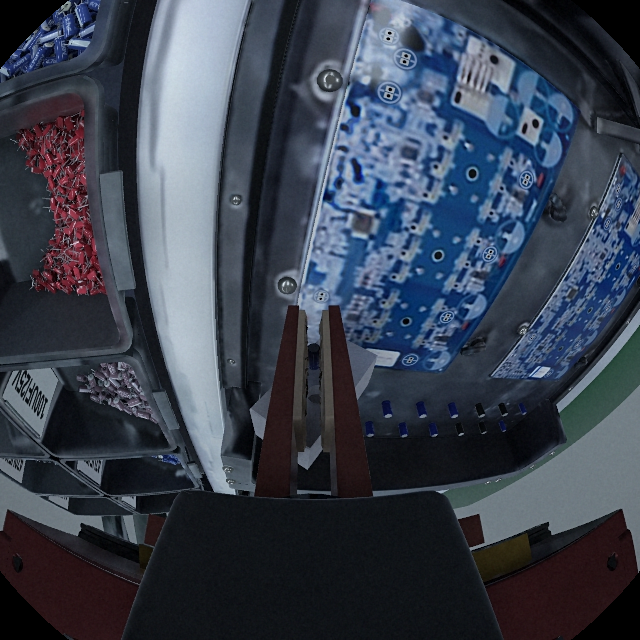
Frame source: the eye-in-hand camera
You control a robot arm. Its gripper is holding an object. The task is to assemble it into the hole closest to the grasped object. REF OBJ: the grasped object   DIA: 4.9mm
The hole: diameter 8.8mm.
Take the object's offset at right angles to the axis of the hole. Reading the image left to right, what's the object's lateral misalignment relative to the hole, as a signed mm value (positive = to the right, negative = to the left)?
-2.7 mm
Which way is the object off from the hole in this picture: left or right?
left
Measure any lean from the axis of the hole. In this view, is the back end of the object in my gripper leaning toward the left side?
Yes
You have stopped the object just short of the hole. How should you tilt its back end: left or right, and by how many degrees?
Right, 4°
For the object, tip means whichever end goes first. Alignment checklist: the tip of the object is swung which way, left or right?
right
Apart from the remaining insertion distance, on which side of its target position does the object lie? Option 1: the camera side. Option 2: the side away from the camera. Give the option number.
2
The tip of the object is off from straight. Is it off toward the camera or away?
away
